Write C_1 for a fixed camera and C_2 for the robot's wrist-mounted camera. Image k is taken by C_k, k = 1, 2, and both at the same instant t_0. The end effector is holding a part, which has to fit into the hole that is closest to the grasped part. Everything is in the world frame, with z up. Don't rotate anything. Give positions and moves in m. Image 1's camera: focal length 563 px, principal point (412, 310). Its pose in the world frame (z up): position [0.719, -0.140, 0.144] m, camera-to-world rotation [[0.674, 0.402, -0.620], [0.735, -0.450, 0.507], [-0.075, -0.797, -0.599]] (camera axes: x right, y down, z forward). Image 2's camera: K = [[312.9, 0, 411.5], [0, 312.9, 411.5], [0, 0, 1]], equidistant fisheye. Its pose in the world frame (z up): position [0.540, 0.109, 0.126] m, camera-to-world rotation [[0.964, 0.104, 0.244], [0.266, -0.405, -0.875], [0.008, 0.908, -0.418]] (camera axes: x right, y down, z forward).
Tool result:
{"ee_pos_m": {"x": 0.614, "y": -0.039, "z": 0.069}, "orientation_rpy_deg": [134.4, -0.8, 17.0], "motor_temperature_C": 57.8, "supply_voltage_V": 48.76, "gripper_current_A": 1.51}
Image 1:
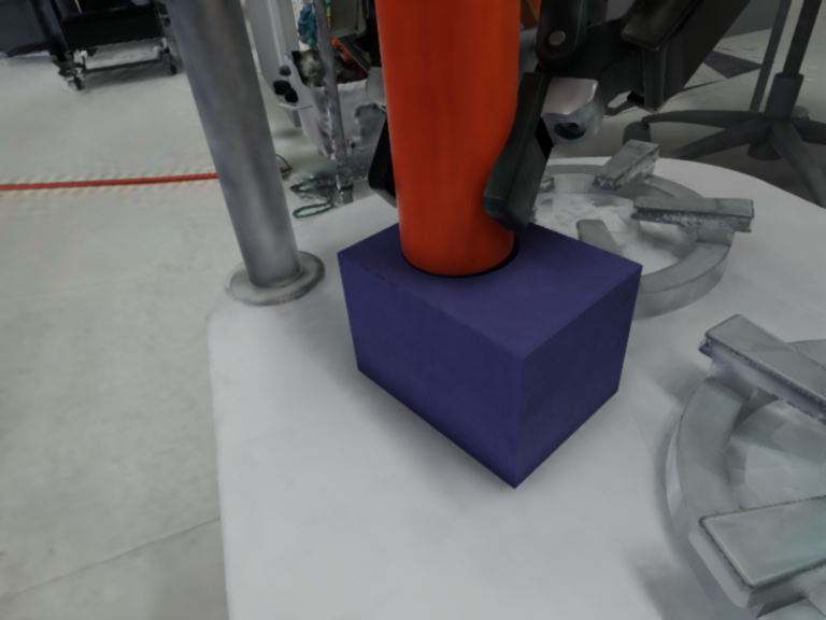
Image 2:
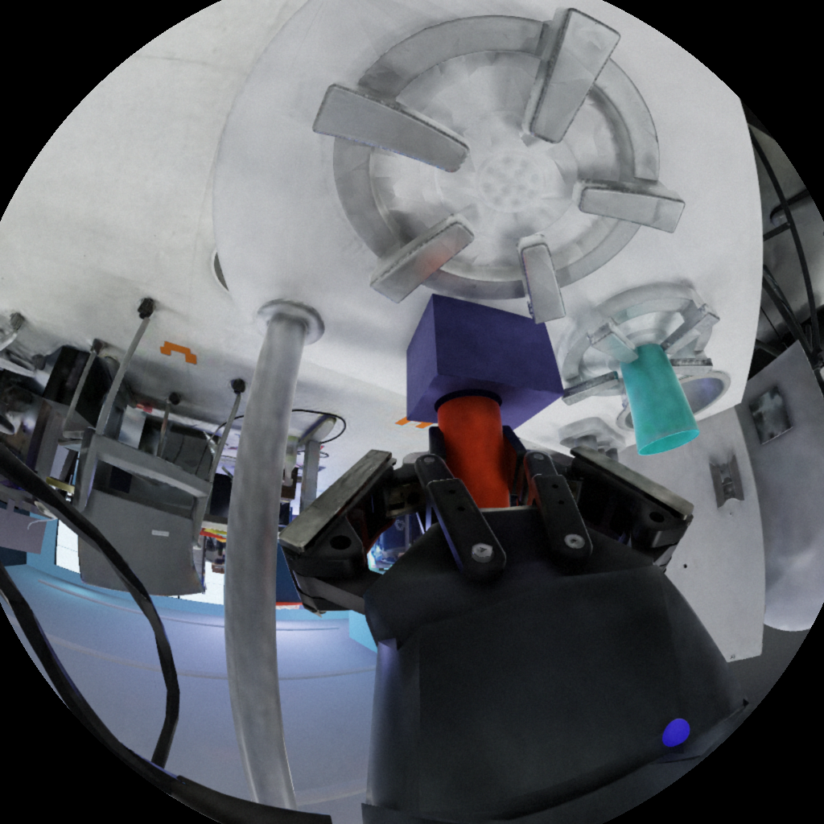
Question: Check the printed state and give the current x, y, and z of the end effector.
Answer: {"x": 0.614, "y": -0.039, "z": 0.069}
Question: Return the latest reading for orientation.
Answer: [134.4, -0.8, 17.0]
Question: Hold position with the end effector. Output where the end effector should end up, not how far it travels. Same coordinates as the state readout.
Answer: {"x": 0.614, "y": -0.039, "z": 0.069}
